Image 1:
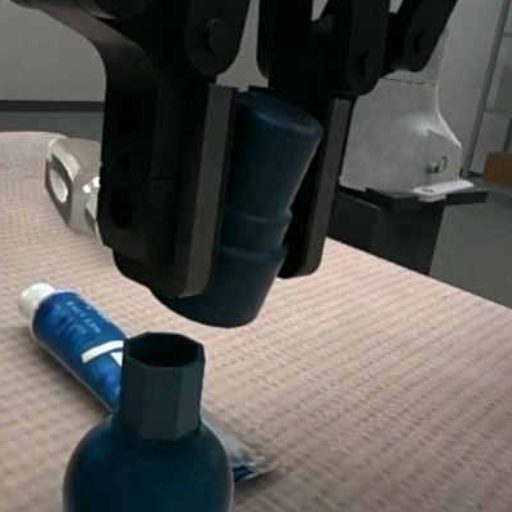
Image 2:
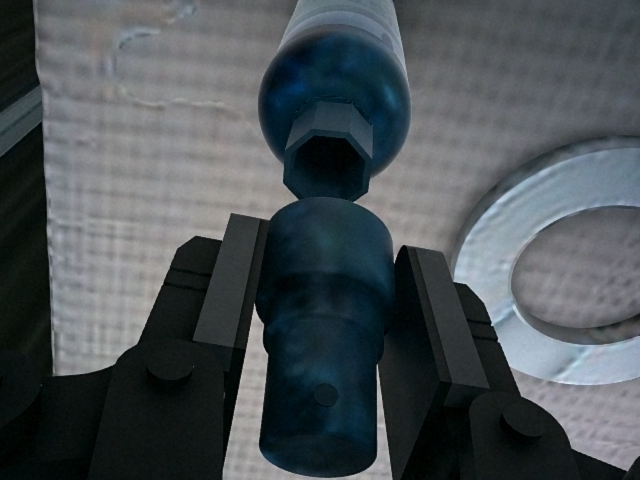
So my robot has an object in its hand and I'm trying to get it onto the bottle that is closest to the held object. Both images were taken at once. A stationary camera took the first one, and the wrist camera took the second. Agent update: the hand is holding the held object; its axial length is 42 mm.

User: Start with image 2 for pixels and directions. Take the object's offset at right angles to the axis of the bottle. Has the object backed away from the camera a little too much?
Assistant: Yes

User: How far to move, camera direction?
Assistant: 7 mm toward the camera.

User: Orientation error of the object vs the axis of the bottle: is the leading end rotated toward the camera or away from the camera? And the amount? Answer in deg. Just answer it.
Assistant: 15.1 degrees toward

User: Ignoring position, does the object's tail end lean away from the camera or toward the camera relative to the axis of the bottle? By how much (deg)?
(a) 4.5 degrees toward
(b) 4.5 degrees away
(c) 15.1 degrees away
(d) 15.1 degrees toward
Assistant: c
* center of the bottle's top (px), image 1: (164, 349)
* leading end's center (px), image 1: (202, 294)
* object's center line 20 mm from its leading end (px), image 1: (234, 211)
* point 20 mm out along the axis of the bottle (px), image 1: (173, 264)
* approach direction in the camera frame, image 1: [-0.14, 0.93, 0.33]
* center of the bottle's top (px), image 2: (326, 172)
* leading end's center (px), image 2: (328, 241)
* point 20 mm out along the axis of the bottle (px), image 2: (320, 221)
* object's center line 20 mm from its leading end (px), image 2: (321, 329)
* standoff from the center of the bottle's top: 15 mm
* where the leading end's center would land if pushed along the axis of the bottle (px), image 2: (332, 203)
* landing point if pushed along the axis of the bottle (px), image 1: (194, 359)

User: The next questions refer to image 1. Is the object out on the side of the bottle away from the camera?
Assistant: No

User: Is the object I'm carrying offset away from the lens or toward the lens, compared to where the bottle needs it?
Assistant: It's offset toward the lens.
